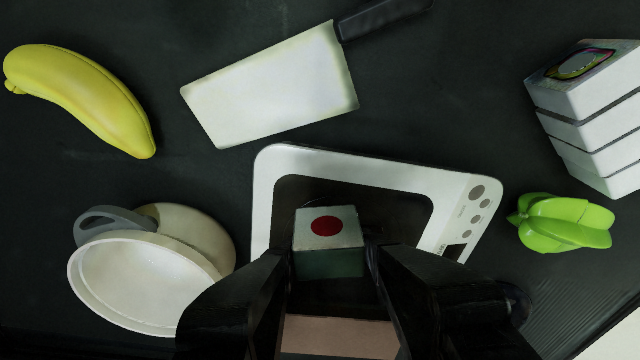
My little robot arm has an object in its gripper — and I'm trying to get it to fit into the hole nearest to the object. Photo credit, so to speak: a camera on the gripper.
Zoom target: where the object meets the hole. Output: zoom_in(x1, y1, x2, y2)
zoom_in(210, 150, 410, 350)
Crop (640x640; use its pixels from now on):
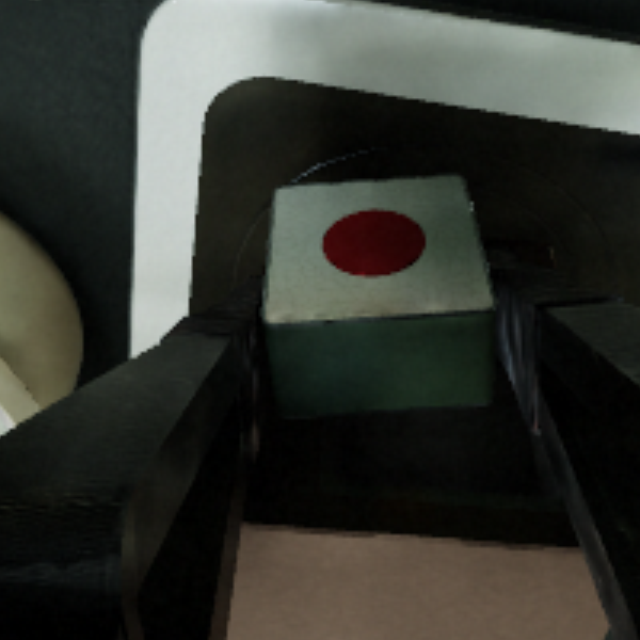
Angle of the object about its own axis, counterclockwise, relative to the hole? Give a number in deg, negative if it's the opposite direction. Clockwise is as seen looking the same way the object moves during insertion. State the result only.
3
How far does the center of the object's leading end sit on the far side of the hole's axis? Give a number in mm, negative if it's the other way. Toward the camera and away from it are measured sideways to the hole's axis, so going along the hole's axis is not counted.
7.3
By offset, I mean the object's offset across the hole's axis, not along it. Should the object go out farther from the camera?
No
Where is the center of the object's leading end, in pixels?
[379, 331]
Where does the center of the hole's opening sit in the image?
[443, 393]
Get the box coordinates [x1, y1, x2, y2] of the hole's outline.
[333, 307, 569, 499]
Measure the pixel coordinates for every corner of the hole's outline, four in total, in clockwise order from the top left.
[342, 307], [529, 323], [569, 499], [333, 481]
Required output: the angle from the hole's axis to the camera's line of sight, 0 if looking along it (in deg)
42°
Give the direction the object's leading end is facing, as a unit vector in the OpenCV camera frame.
[0.06, 0.87, 0.48]
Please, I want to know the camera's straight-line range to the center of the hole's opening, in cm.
16.0 cm
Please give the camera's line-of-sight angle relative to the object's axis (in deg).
45°
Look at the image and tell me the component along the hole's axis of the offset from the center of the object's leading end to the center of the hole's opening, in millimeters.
4.3 mm
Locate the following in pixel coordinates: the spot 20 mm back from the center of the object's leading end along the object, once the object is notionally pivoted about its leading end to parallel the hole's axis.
[391, 250]
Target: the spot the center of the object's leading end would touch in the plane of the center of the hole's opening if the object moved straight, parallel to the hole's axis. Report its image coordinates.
[377, 348]
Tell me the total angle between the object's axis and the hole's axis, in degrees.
9°
